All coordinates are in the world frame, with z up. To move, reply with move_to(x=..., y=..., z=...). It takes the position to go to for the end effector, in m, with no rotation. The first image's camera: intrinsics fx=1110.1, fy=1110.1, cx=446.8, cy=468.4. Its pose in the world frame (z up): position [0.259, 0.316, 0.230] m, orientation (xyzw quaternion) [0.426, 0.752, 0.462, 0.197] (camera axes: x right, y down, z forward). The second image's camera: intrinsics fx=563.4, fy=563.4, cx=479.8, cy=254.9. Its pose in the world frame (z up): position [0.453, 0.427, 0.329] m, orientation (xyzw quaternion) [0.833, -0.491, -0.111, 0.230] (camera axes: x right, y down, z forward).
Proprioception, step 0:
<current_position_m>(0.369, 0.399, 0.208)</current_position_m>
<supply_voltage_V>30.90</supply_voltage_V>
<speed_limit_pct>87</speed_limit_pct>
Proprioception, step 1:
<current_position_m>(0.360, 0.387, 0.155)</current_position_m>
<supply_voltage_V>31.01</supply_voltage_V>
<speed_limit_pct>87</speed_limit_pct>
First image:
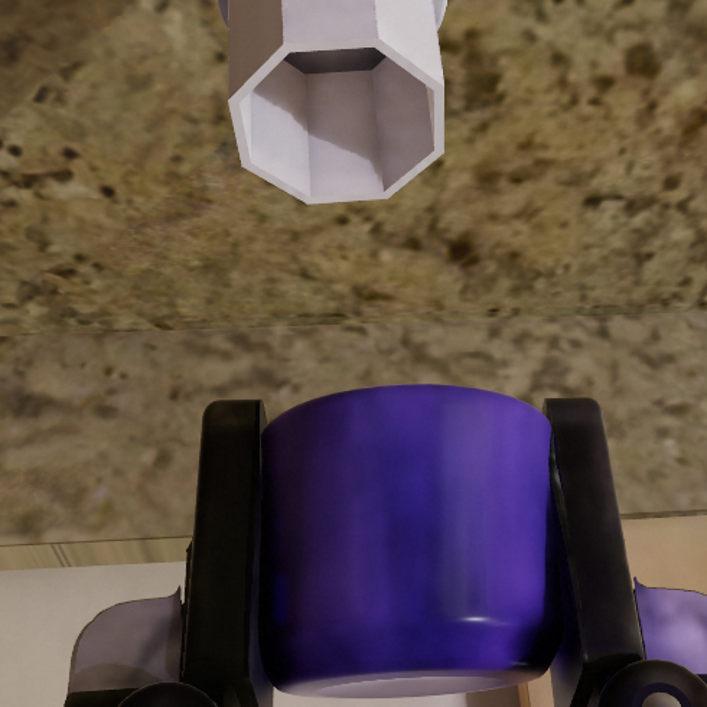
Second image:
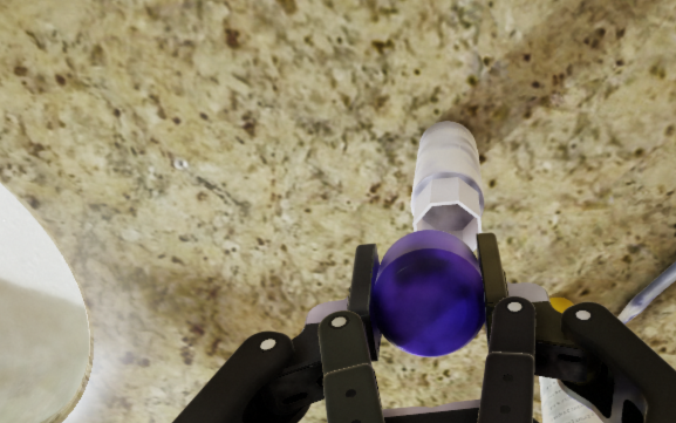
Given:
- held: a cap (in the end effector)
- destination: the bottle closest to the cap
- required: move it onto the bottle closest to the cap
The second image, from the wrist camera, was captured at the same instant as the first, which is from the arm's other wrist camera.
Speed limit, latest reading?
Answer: 87%
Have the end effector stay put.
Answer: move_to(x=0.360, y=0.387, z=0.155)
